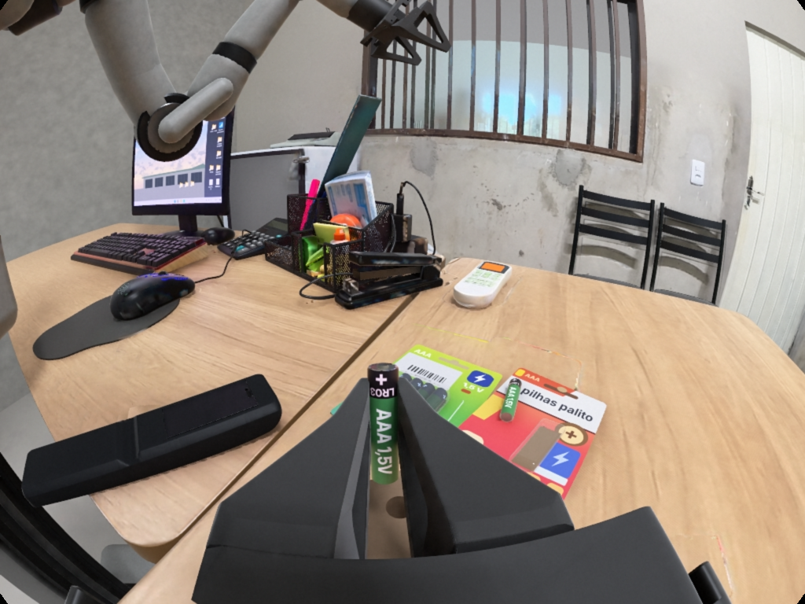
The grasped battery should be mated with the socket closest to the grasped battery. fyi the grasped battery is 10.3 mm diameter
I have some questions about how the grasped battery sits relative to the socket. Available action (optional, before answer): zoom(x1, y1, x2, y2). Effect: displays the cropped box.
zoom(300, 380, 490, 570)
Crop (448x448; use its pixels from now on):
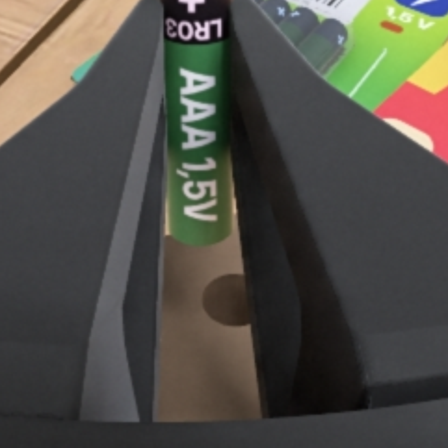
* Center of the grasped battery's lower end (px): [200, 229]
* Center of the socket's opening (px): [234, 299]
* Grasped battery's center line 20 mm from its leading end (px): [198, 119]
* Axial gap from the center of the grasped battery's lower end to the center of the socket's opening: 2.5 cm
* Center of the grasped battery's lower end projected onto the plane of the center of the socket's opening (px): [200, 309]
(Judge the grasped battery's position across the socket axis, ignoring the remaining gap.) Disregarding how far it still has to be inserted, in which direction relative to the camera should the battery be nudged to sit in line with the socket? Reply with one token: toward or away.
away
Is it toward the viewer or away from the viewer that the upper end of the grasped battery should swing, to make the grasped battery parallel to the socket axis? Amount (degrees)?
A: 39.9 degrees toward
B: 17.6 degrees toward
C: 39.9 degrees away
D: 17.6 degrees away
B
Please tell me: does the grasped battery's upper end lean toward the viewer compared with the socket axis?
No
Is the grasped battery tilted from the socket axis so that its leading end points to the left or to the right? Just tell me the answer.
Right
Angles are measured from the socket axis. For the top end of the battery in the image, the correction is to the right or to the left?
right
